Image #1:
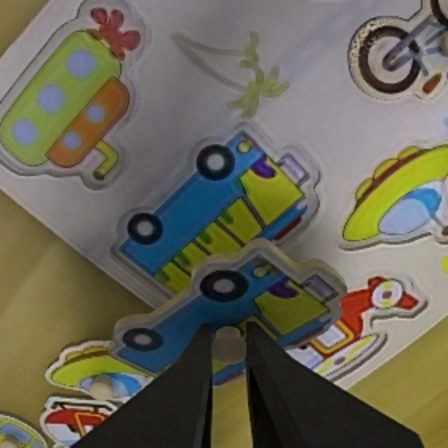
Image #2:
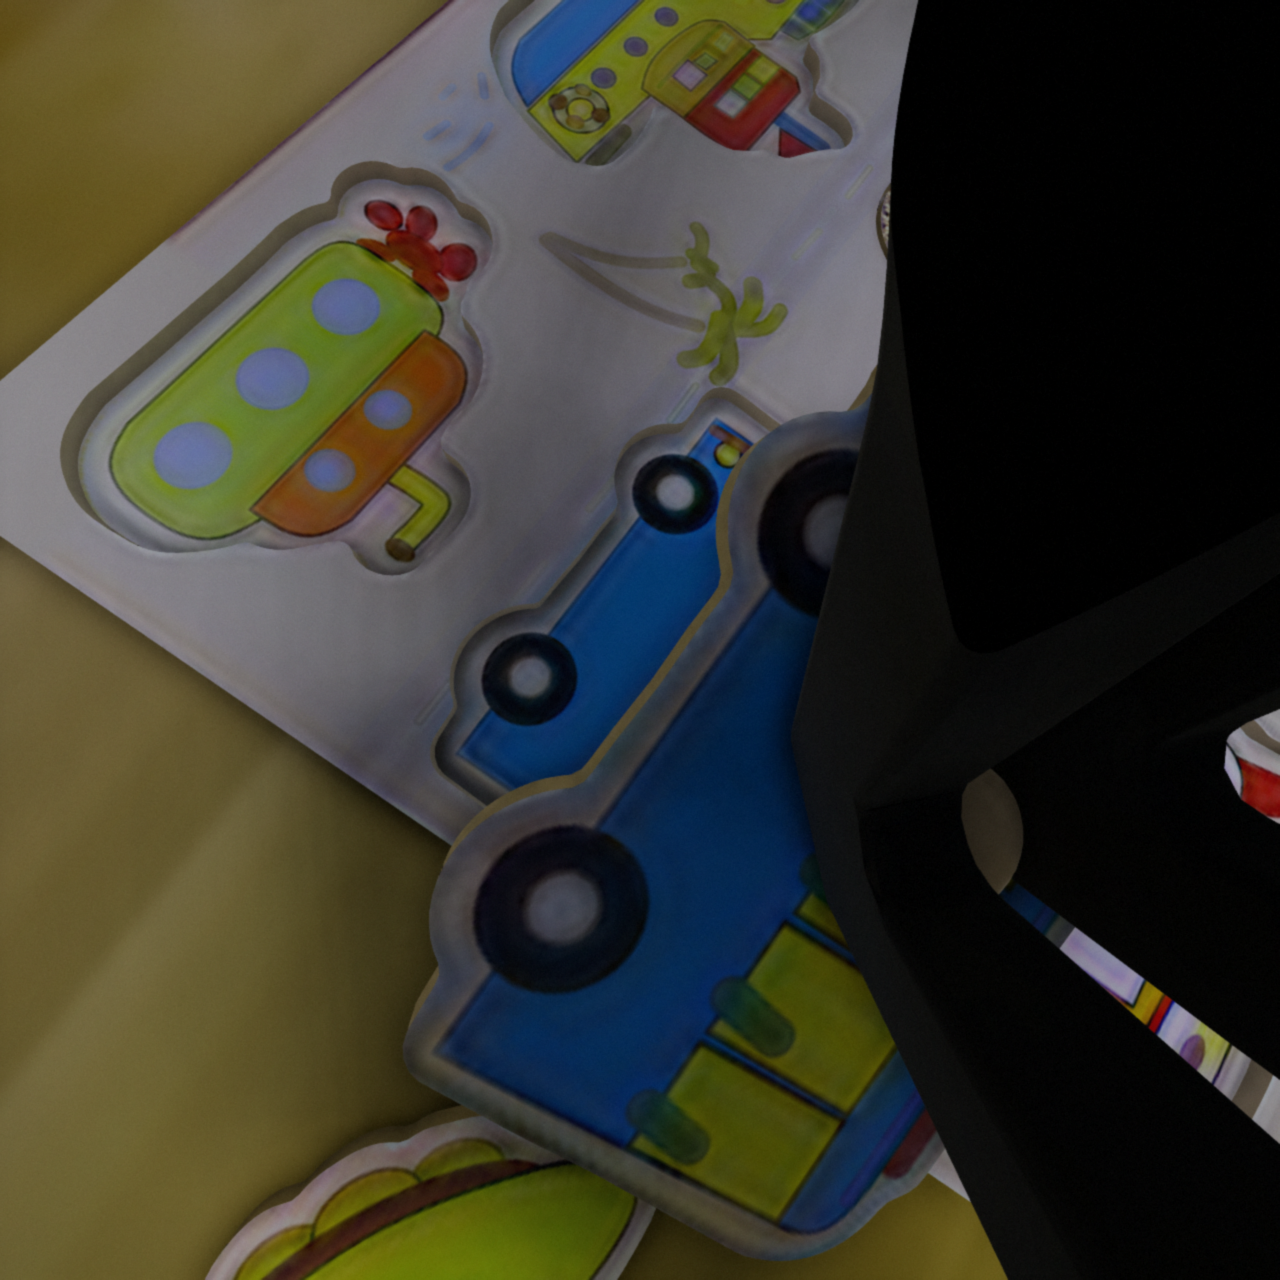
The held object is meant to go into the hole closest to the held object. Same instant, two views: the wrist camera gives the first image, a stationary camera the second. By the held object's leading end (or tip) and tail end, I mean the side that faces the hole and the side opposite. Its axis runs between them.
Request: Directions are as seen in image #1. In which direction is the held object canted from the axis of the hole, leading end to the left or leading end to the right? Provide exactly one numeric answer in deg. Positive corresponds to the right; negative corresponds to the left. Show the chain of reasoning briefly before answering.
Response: Leading end at [226, 323]
10 mm back along its center line: [227, 348]
If it were straight, that would be at [228, 343]
The difference has a component of 1.3 px to the left
At about 3.24 px/mm, that's 1.3 / 3.24 = 0.4 mm
Its tail end leans asin(0.4 / 10) = 2° that way, so its leading end points to the right
Answer: +2
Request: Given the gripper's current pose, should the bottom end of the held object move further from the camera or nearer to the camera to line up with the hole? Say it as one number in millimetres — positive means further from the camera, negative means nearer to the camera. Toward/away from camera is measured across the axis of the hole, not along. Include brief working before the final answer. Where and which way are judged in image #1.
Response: Image #1: leading end at [226, 323], hole at [218, 221]
Image #2: leading end at [861, 778], hole at [713, 619]
Let g be the gap along the axis, d the offset away from image #1's camera, and s the offset to the right in image #1
s ≈ -1.2 mm
In image #1 it looks 33.1 mm out along the axis: 0.4 g + 0.91 d + 0.01 s = 33.1
In image #2 it looks 0.6 mm out along the axis: 0.32 g - 0.4 d + 0.86 s = 0.6
Solving: g = 32.6 mm, d = 22.0 mm
Answer: -22.0
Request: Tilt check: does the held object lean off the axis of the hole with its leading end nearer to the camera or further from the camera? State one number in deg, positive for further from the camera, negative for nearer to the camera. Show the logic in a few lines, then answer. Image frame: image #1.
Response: Leading end at [226, 323]
10 mm back along its center line: [227, 348]
If it were straight, that would be at [228, 343]
The difference has a component of 6.2 px further from the camera
At about 2.43 px/mm, that's 6.2 / 2.43 = 2.6 mm
Its tail end leans asin(2.6 / 10) = 15° that way, so its leading end points nearer to the camera
Answer: -15
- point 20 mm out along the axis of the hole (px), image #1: [221, 246]
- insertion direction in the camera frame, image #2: [-0.13, 0.18, 0.98]
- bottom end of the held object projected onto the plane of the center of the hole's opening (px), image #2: [750, 767]
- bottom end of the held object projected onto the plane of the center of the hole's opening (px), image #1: [221, 273]
